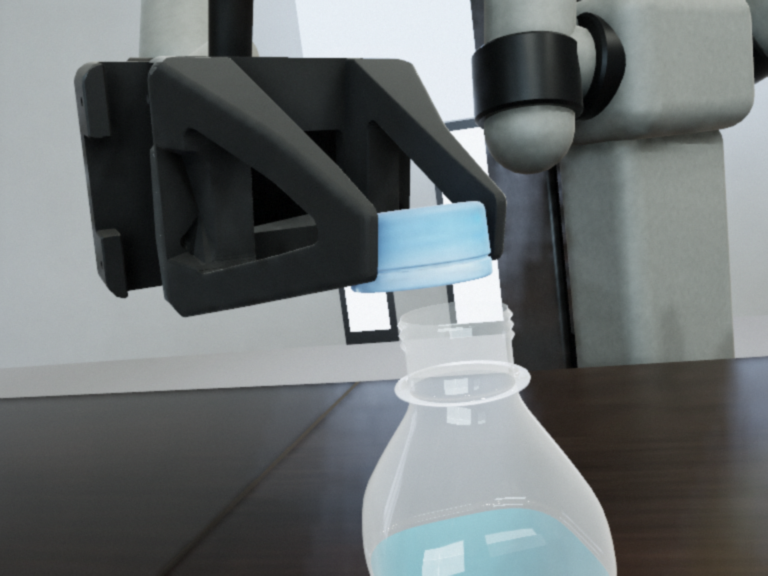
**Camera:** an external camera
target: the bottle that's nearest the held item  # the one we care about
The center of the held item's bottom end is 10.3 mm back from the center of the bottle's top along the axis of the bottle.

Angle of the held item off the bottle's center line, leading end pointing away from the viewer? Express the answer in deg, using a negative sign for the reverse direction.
-4
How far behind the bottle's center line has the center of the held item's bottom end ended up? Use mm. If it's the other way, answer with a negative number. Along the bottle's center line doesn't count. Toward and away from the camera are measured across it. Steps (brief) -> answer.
Leading end at (421, 282), bottle at (453, 314)
Gap along the axis ≈ 10.3 mm
Pushed straight on, it lands at (427, 328)
Its miss has a component of 11.0 px toward the viewer
Scale that way ≈ 0.91 px/mm
Offset = 11.0 / 0.91 = 12.1 mm
So: -12.1
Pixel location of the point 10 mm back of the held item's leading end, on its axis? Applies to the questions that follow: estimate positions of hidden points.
(416, 236)
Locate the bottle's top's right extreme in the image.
(511, 308)
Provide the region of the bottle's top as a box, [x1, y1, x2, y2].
[397, 302, 512, 328]
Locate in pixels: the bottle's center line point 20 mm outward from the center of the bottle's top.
(444, 229)
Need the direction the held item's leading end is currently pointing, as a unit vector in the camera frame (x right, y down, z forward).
[0.13, 0.99, 0.09]
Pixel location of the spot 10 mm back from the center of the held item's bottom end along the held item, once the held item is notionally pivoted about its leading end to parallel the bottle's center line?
(416, 236)
